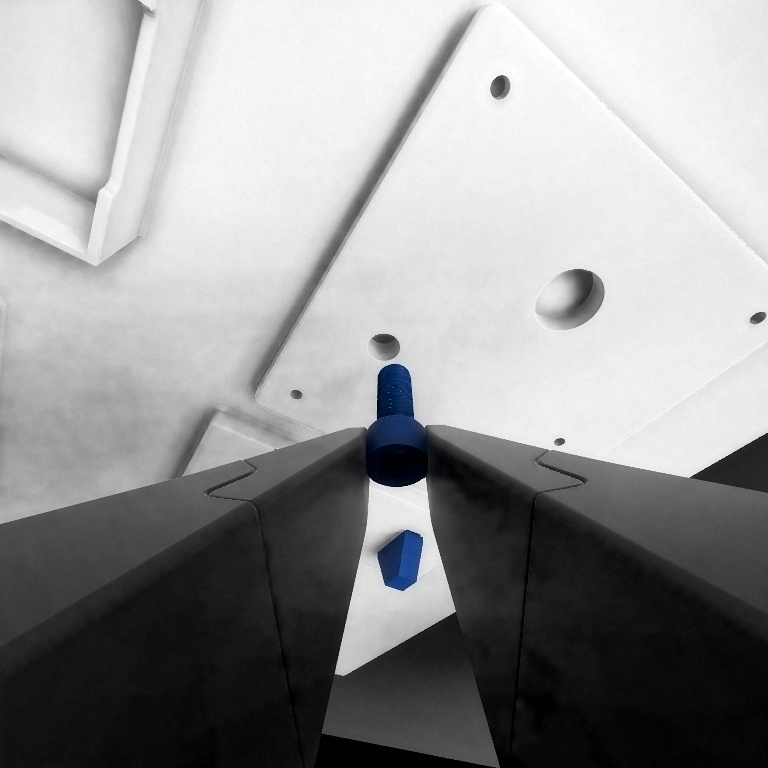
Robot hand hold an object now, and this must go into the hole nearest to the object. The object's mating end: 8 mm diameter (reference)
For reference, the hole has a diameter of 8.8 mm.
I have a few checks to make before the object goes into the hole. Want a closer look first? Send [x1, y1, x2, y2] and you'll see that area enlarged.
[280, 260, 520, 500]
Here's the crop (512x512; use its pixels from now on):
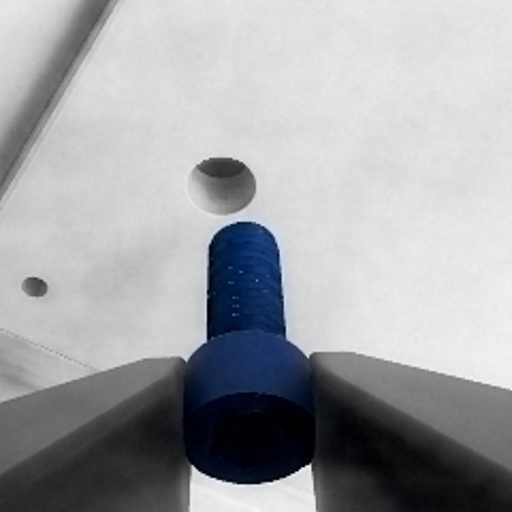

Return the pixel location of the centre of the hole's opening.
(220, 187)

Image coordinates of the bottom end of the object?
(243, 250)

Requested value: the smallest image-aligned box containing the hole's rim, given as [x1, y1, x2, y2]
[186, 158, 255, 215]

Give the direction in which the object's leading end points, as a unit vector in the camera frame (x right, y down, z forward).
[0.00, -0.62, 0.79]

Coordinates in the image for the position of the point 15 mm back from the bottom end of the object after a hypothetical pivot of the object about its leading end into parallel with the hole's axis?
(245, 341)

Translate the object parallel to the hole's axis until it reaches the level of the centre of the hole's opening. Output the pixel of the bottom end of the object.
(242, 169)

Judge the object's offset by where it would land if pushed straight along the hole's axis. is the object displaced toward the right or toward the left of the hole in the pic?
toward the right

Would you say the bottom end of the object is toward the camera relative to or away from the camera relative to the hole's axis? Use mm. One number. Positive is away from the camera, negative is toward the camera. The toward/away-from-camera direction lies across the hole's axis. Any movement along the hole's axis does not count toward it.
-2.7

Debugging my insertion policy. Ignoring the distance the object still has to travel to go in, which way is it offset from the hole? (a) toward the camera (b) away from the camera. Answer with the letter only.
a

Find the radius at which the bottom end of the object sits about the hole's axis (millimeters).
3.9
